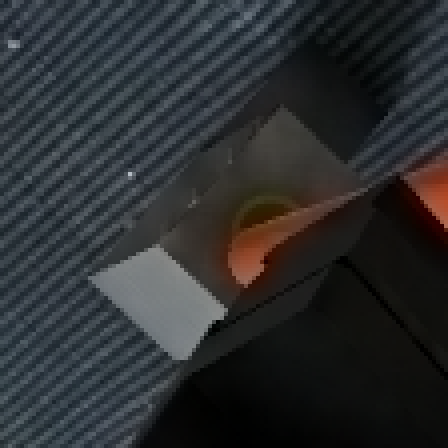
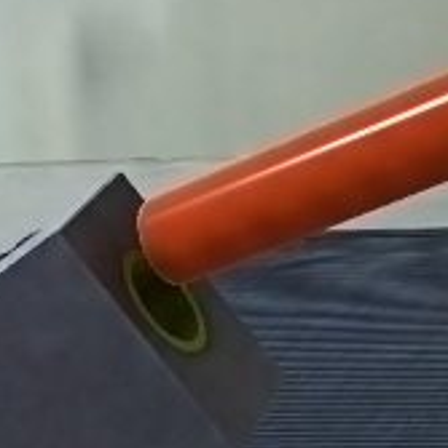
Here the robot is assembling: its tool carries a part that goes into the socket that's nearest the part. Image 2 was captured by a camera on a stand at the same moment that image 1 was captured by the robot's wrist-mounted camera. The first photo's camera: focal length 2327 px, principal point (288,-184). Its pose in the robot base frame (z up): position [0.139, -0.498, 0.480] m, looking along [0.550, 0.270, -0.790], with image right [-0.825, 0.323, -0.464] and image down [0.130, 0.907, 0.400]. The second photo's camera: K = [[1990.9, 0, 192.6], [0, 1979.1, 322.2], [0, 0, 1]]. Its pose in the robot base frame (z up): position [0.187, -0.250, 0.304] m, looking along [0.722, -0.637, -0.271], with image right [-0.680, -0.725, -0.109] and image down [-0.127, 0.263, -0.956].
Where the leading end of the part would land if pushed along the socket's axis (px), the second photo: (135,264)
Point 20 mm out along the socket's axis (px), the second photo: (334,178)

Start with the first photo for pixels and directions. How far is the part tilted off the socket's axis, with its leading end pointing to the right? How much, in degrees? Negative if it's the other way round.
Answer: -13

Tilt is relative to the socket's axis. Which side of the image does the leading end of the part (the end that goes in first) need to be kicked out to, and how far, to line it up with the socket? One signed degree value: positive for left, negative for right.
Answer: -13°
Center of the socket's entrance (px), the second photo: (165,300)
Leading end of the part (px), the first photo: (257,258)
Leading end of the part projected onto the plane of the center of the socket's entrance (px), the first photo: (251,261)
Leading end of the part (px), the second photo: (164,242)
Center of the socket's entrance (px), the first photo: (271,236)
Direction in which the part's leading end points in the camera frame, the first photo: [-0.45, 0.29, 0.84]
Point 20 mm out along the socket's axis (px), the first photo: (306,222)
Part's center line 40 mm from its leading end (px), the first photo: (406,213)

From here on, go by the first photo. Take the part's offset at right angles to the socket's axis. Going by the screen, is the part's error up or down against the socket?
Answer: The error is down on the screen.

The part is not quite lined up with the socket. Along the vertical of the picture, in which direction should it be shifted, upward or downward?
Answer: Upward
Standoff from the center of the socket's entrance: 3.6 mm

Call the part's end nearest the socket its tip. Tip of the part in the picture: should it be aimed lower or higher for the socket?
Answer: higher

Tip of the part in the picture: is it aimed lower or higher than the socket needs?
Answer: lower

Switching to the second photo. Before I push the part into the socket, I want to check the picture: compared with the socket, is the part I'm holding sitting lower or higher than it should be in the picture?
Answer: higher

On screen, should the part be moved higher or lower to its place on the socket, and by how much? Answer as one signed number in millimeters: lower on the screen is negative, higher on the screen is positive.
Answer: -4.2 mm
